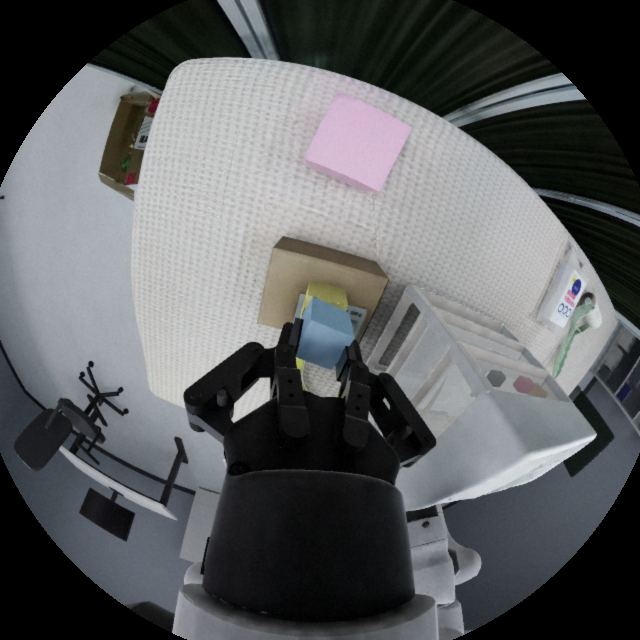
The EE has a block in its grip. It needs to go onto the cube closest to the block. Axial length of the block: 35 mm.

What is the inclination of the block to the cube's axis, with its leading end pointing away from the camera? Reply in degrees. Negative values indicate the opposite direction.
-1.4
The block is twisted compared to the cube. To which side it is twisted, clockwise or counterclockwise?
Clockwise
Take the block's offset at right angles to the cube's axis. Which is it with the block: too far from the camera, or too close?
Too close to the camera, 2 mm.
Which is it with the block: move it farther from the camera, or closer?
Move it farther from the camera, 2 mm.
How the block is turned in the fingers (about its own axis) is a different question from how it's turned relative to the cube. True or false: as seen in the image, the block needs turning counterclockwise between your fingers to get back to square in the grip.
True
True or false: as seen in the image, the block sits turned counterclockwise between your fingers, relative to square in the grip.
False
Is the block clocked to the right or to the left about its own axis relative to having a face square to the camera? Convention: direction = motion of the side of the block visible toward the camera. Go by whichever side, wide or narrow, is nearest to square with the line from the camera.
Right
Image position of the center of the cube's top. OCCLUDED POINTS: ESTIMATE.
[322, 318]
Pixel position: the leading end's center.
[321, 320]
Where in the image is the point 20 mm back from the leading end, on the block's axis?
[322, 334]
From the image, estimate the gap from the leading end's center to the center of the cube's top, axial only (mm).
9
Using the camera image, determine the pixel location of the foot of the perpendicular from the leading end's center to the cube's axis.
[322, 323]
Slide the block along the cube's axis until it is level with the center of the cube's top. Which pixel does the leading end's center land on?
[321, 315]
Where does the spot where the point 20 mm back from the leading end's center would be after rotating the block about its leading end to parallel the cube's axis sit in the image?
[321, 334]
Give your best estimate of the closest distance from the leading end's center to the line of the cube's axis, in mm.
2
